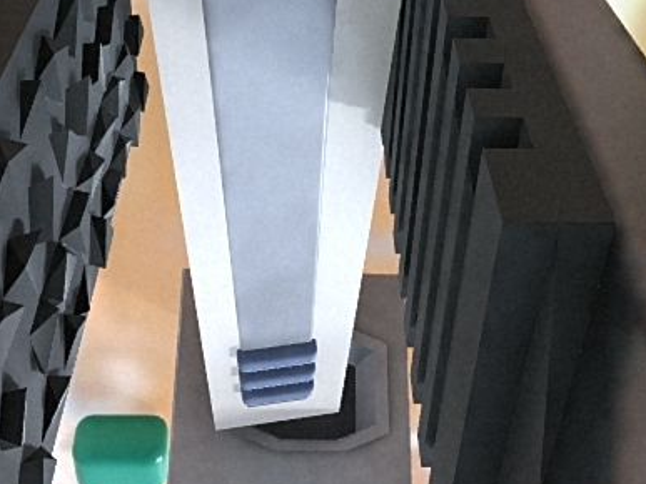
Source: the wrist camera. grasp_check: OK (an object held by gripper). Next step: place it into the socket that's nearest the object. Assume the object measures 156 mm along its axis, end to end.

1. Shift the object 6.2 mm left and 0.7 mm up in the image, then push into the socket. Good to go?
Not yet. That move goes the wrong way. Swing the object's back end 4° right and 12° down in the image, pivoting on its leading end. Shift the object 6.2 mm right and 0.7 mm up in the image. Then guide it straight in.
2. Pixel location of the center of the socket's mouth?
[311, 386]
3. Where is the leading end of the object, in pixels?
[273, 388]
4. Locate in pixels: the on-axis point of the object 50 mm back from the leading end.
[270, 249]
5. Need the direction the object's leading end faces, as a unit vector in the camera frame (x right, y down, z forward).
[-0.03, 0.61, 0.79]
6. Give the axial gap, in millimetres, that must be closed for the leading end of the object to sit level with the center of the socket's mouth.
Hard to tell when looking along the axis: about 0 to 9 mm. A look from the side would help.
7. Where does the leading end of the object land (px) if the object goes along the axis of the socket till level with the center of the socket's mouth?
[272, 390]
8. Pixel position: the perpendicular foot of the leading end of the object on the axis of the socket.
[313, 383]
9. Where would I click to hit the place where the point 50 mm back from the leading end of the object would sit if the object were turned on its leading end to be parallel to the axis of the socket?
[300, 343]
